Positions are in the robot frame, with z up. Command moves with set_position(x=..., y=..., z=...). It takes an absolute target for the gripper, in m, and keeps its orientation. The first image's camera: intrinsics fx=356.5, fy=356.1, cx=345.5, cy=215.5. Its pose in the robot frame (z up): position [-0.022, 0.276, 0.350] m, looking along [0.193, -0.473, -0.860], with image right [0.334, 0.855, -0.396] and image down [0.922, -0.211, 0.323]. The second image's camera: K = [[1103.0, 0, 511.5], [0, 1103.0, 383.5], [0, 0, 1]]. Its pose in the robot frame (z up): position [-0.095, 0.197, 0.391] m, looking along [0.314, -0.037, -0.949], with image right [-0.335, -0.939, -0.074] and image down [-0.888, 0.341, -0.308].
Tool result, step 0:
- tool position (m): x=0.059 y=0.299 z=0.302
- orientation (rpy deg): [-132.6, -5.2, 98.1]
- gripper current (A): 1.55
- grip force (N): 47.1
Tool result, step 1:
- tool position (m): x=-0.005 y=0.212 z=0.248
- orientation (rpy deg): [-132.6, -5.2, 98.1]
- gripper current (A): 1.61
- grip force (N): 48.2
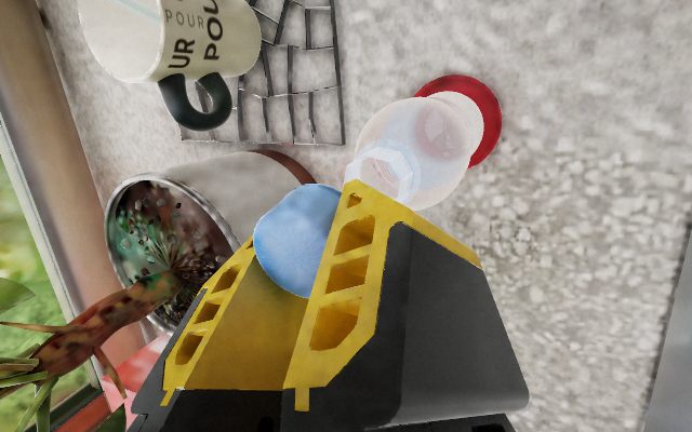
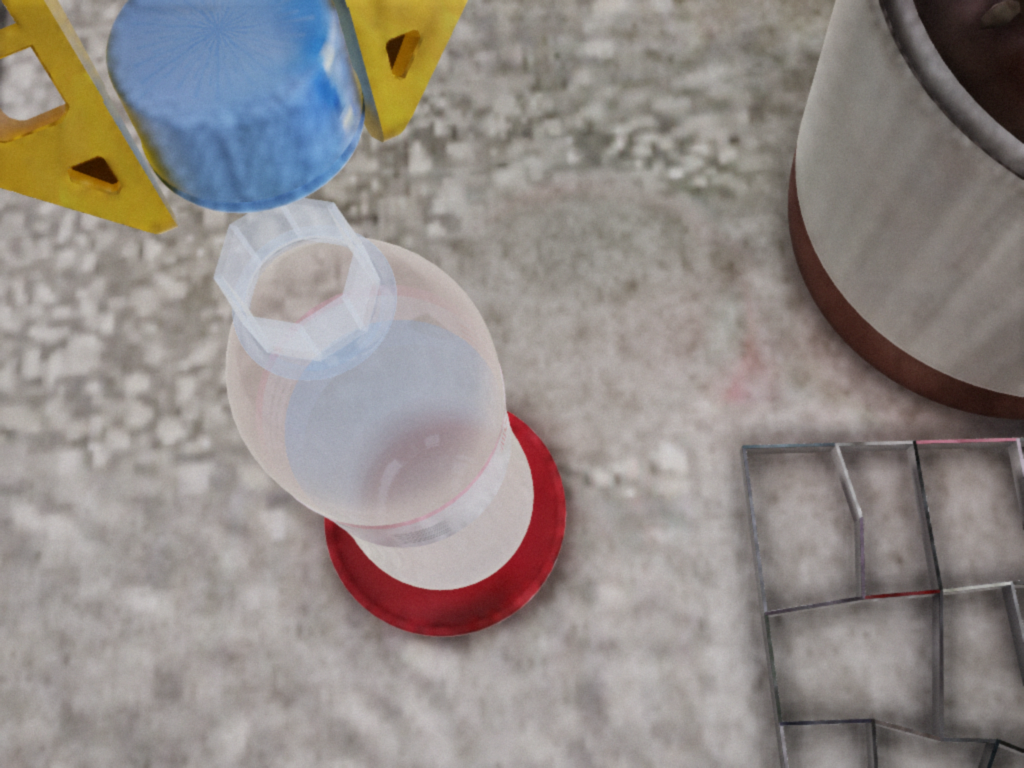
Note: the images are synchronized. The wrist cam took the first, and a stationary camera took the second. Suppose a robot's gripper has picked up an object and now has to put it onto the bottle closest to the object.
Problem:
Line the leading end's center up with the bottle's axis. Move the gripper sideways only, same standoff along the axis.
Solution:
set_position(x=-0.009, y=0.218, z=0.248)

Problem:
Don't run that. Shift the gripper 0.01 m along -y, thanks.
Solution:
set_position(x=-0.005, y=0.202, z=0.248)
